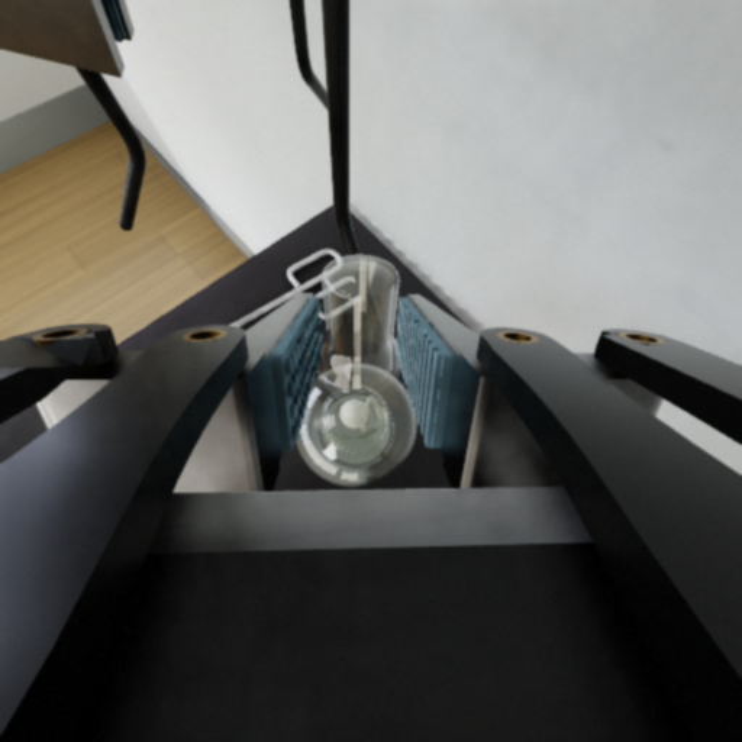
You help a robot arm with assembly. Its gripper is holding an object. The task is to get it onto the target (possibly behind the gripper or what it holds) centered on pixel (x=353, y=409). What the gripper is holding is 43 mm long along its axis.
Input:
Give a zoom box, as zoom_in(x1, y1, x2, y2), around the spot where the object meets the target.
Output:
zoom_in(280, 300, 430, 450)
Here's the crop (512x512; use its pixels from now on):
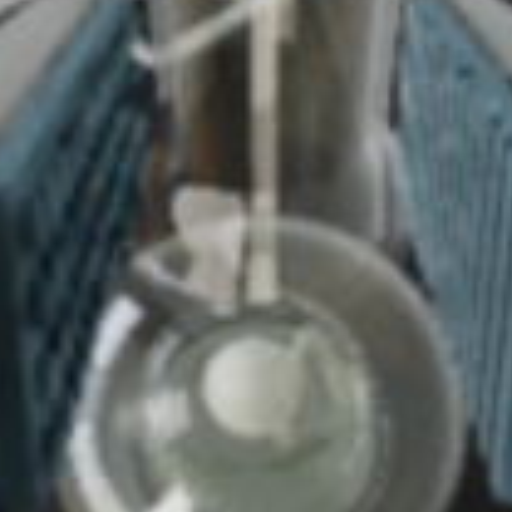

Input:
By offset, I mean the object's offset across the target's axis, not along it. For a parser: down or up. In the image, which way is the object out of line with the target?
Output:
up

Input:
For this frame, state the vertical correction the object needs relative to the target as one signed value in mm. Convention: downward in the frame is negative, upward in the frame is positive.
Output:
-9.8 mm

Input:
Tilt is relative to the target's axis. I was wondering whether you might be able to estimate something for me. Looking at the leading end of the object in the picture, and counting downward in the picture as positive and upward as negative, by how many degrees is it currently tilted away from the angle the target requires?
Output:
+25.9°

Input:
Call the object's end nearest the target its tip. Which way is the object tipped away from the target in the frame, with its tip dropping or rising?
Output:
dropping

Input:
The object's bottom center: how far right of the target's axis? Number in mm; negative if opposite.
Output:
3.3

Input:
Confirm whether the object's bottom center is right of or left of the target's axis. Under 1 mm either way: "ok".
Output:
Right

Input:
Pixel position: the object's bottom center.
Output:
[271, 211]

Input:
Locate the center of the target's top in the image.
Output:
[252, 370]

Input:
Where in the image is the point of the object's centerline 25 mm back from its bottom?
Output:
[273, 40]

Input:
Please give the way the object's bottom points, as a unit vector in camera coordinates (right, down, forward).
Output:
[-0.03, 0.67, 0.74]

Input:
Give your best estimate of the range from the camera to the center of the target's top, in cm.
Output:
17.7 cm

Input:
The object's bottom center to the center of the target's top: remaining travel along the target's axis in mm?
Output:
Can't tell exactly from nearly end-on: probably 50 to 69 mm. A side view would help.

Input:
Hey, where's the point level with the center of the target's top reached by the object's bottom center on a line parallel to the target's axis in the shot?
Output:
[272, 313]

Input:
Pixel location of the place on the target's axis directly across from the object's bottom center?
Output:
[242, 291]

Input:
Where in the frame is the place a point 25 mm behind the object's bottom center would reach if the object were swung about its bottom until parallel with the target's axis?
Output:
[270, 131]
